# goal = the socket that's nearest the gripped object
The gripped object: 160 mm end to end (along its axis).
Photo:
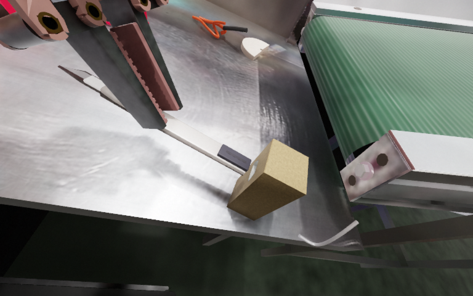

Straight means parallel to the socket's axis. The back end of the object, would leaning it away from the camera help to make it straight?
Yes

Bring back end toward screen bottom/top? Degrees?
Toward screen bottom, 2°

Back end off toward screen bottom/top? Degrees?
Toward screen top, 2°

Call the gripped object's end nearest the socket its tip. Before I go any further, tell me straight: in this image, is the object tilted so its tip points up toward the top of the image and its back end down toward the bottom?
No
